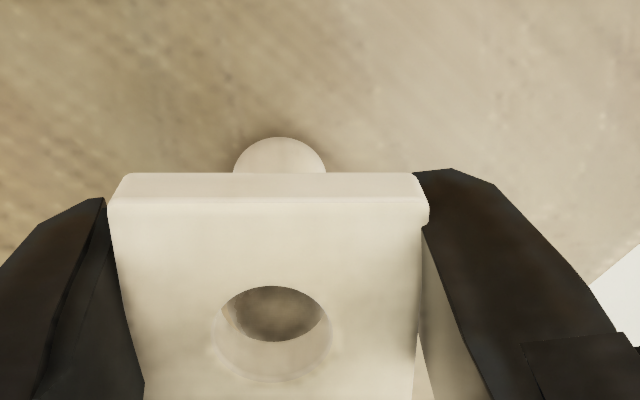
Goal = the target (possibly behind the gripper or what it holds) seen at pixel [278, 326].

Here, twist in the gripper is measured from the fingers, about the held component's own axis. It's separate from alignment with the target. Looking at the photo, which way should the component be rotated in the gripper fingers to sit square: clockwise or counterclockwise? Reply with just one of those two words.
counterclockwise
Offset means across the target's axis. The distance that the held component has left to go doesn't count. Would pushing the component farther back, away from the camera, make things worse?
No
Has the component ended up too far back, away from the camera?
No
